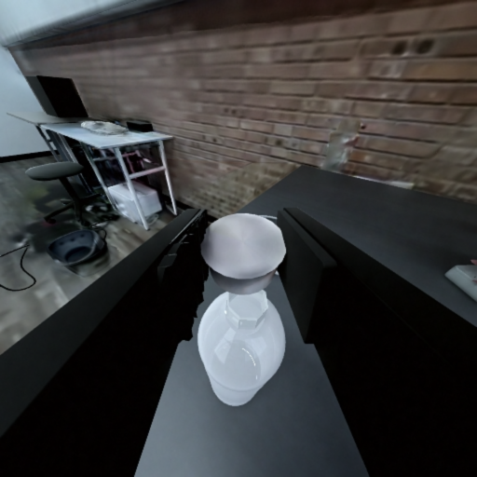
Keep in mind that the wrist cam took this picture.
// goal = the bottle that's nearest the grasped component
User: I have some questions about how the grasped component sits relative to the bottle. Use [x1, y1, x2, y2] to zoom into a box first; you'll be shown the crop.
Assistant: [180, 190, 340, 350]
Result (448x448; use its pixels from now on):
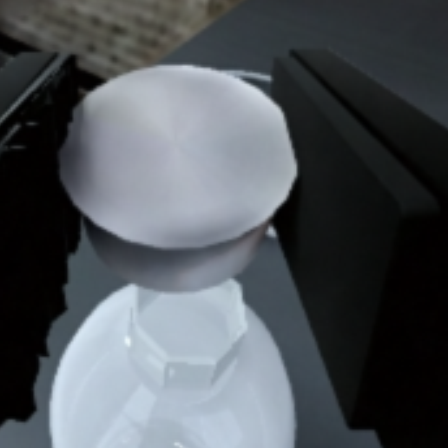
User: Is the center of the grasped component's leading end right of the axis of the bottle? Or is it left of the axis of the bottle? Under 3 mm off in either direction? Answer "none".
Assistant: left
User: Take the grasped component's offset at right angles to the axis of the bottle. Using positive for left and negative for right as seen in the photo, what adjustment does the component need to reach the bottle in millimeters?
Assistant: -4.8 mm
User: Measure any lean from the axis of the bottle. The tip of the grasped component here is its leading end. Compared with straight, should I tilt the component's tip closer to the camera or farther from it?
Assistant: Closer to the camera.
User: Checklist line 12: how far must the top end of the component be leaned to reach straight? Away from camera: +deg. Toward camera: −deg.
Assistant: 7°
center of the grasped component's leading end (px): (175, 204)
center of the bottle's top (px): (187, 305)
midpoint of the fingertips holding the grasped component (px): (174, 130)
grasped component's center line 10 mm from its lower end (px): (176, 168)
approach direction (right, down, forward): [-0.05, 0.76, 0.65]
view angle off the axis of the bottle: 29°
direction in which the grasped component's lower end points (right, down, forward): [0.01, 0.67, 0.74]
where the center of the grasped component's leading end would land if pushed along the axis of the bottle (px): (165, 302)
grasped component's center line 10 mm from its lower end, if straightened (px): (180, 163)
